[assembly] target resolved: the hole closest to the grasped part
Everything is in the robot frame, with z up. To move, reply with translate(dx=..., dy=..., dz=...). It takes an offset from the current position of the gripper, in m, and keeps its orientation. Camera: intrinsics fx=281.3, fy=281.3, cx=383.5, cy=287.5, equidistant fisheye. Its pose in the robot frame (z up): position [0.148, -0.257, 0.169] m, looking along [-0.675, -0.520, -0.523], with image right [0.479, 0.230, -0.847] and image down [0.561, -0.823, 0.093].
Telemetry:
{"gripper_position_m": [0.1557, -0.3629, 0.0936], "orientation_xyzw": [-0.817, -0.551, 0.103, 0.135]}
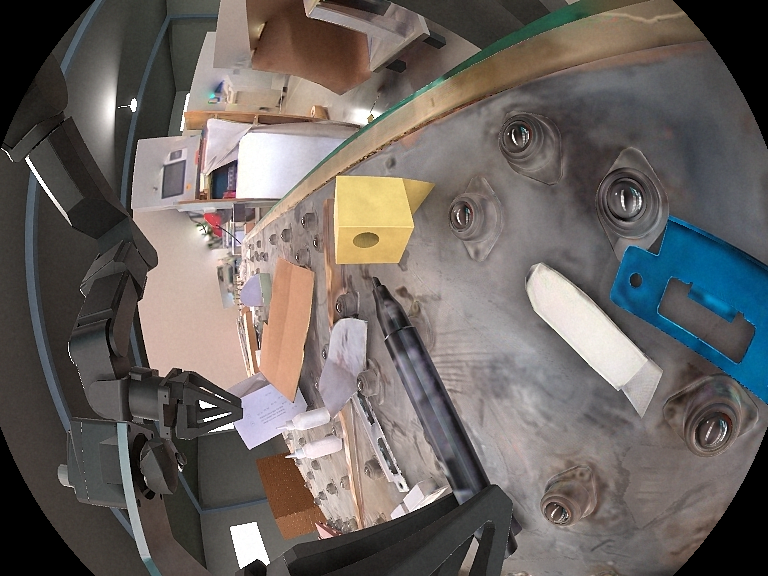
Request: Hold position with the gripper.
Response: translate(dx=0.0000, dy=0.0000, dz=0.0000)
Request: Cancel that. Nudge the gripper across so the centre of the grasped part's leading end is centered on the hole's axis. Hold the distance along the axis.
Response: translate(dx=-0.0012, dy=-0.0020, dz=0.0003)
